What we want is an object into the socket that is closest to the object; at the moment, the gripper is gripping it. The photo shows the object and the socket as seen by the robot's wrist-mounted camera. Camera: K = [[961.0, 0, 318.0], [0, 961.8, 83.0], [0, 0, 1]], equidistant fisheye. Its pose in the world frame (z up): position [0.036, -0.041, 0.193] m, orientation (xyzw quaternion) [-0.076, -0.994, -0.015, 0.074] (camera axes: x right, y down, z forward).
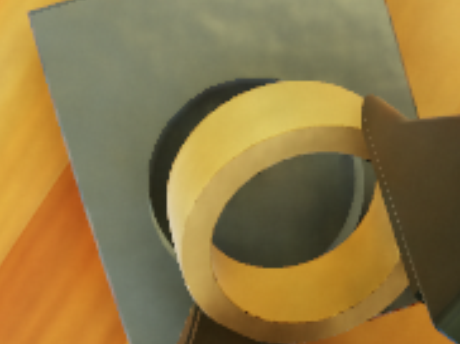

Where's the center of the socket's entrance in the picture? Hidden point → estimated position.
(256,187)

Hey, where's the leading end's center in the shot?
(287,191)

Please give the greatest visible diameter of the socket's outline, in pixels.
218

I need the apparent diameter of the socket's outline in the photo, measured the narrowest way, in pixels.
214

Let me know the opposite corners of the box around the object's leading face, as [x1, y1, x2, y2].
[166, 80, 401, 289]

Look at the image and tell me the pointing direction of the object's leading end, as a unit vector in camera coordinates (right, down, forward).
[-0.27, -0.41, 0.87]

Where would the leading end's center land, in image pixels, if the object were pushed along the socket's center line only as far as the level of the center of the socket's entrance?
(273,175)

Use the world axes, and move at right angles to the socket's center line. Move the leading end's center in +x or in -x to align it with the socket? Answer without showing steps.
+x

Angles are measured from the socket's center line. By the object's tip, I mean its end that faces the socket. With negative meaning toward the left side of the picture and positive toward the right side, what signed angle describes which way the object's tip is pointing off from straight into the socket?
-7.5°

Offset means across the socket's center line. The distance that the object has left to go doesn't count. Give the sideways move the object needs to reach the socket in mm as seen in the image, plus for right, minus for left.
-3 mm

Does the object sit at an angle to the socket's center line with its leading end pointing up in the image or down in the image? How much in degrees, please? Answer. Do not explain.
23.3° up

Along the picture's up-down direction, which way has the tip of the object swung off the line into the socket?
Upward

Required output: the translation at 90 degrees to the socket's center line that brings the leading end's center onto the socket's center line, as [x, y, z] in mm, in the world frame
[3.4, 1.5, 0.0]

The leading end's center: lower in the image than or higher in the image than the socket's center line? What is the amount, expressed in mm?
2 mm higher

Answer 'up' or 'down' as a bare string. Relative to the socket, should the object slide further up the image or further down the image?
down

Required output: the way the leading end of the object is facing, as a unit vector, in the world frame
[0.07, -0.41, -0.91]
